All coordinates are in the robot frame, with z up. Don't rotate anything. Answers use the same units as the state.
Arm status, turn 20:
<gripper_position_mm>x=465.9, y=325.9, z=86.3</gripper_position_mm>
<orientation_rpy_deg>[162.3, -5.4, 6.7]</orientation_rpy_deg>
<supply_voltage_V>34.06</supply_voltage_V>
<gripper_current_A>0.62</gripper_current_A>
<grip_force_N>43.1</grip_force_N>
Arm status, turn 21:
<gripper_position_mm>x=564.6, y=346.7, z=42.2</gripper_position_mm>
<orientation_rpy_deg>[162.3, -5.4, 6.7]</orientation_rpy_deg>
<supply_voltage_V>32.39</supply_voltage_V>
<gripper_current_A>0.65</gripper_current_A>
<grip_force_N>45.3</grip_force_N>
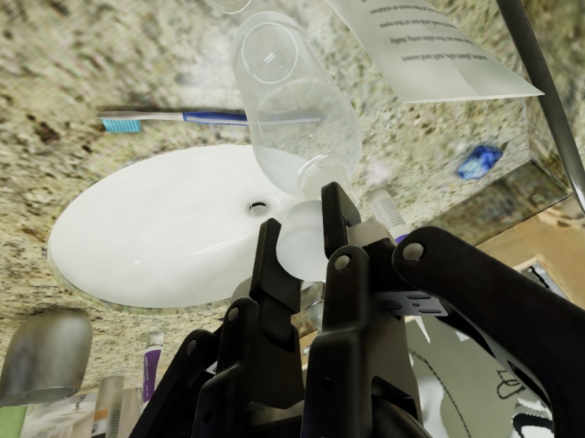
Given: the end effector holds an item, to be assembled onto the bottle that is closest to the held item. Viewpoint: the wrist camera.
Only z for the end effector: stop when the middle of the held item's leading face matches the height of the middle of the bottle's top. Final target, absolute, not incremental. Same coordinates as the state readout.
x=564.6, y=346.7, z=33.3

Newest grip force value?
45.3 N

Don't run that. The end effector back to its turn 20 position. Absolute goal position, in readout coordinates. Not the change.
x=465.9, y=325.9, z=86.3
